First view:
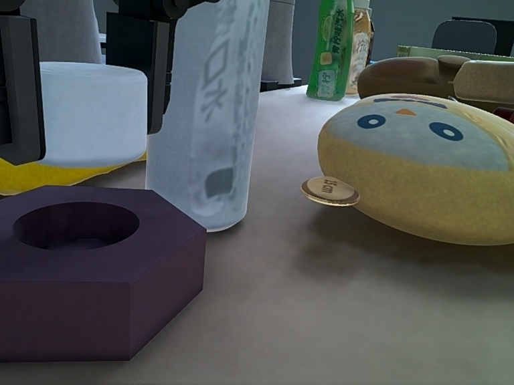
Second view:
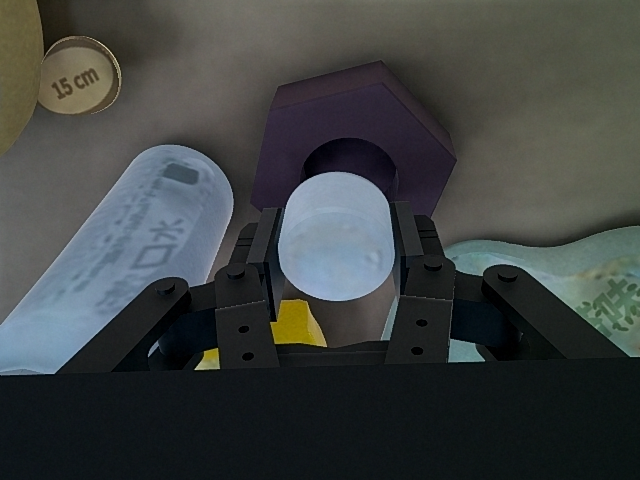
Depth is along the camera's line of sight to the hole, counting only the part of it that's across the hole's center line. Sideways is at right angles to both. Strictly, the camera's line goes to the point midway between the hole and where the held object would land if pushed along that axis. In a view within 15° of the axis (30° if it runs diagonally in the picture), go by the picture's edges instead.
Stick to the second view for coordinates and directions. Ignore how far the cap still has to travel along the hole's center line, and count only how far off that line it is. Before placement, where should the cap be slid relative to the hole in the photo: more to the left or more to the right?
It should be slid more to the right.

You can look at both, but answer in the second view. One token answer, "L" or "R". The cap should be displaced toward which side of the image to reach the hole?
R
